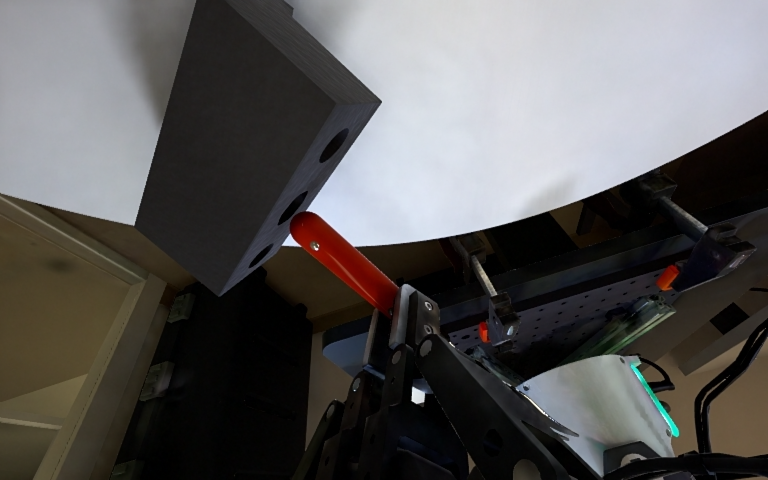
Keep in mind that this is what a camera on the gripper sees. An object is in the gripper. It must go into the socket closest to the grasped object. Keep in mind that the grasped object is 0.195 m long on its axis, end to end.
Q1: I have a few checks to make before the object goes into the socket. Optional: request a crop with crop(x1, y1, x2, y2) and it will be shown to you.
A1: crop(250, 170, 390, 310)
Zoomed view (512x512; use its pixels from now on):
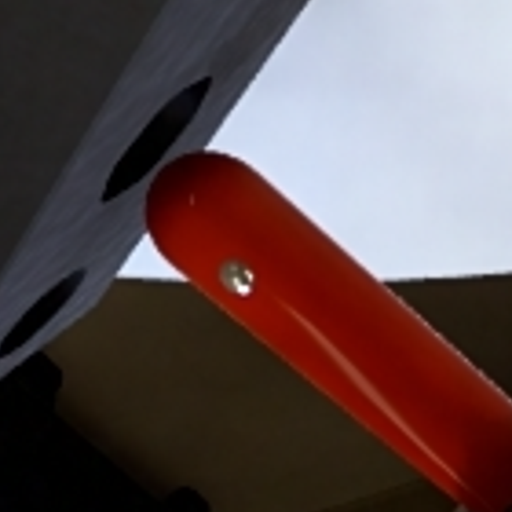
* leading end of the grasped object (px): (159, 171)
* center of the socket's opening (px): (156, 140)
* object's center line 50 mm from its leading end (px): (436, 410)
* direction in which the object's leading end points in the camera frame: [-0.75, -0.66, -0.09]
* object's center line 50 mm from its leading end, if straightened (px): (436, 411)
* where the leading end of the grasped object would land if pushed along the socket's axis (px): (143, 157)
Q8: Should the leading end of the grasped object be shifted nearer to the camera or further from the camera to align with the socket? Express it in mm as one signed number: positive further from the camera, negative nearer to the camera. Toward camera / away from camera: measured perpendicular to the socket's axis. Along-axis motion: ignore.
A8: -1.6
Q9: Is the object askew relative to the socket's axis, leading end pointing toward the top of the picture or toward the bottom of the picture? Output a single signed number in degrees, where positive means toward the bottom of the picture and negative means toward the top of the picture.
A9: 0
